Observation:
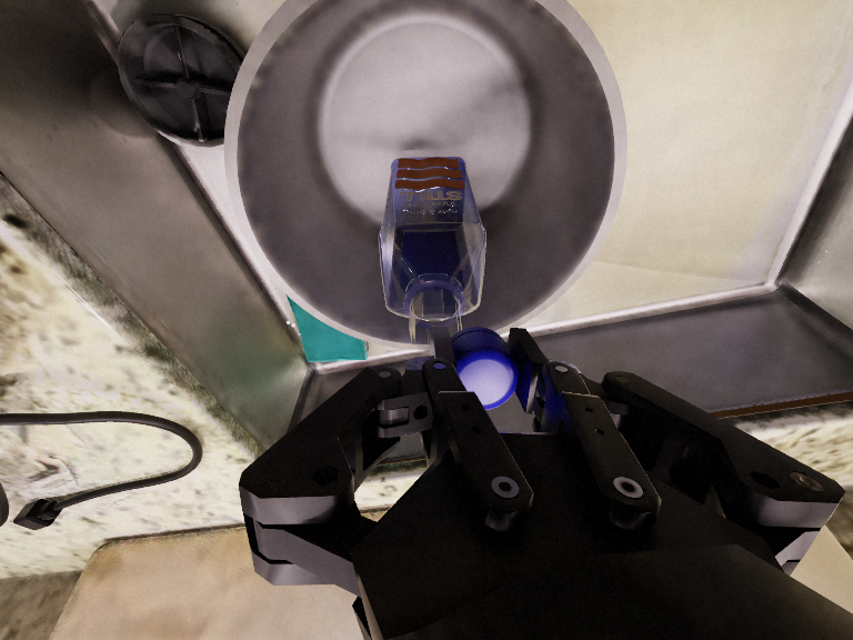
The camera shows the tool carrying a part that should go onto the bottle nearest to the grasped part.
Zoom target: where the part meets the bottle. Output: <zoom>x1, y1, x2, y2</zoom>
<zoom>360, 270, 560, 470</zoom>
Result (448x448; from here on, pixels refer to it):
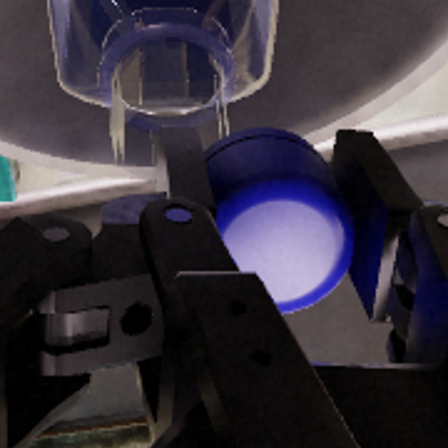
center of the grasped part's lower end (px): [258, 196]
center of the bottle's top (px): [170, 142]
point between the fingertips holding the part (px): [258, 176]
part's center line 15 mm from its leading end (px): [270, 232]
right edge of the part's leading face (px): [332, 186]
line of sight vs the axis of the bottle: 42.1°
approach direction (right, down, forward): [-0.02, -0.64, 0.77]
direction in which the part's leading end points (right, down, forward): [-0.03, -0.37, 0.93]
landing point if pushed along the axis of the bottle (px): [254, 170]
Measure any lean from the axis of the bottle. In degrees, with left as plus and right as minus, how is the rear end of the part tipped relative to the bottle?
-3.3°
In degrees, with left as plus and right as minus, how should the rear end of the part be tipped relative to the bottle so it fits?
+3.3°
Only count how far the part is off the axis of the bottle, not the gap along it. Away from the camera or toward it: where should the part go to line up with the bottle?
Toward it
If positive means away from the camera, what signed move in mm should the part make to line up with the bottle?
-10.8 mm
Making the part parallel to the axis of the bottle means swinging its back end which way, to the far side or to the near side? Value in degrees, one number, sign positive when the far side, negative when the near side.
18.1
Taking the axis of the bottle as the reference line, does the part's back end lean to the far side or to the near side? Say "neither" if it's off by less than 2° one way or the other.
near side
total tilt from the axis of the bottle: 18.4°
